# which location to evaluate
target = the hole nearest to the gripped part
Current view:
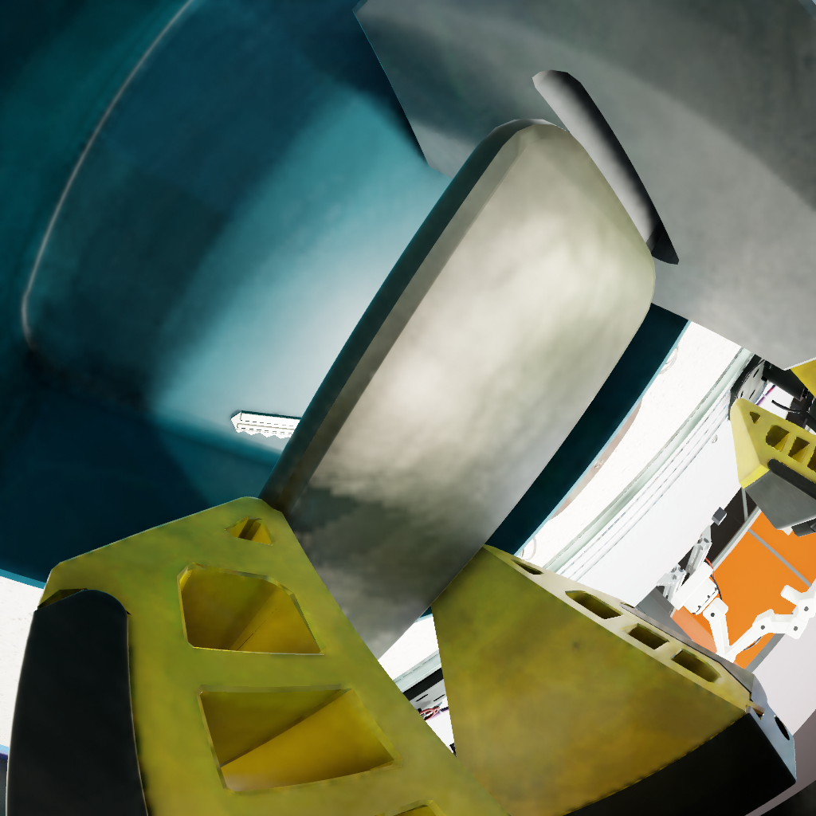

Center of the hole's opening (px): [621, 180]
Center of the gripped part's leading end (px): [610, 197]
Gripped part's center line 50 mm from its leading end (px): [430, 467]
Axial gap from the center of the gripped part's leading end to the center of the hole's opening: 7 mm
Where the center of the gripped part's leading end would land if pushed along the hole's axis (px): [628, 168]
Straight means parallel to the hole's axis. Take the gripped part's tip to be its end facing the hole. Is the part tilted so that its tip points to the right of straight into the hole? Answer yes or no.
no
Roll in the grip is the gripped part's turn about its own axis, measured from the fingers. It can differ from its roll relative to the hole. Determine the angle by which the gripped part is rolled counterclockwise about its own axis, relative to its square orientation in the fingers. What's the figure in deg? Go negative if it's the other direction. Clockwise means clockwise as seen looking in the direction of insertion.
0
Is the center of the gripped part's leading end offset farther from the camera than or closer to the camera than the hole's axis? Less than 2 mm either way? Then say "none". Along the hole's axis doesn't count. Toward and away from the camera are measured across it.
Closer
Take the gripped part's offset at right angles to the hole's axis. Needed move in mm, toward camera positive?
-5 mm
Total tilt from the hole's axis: 2 degrees
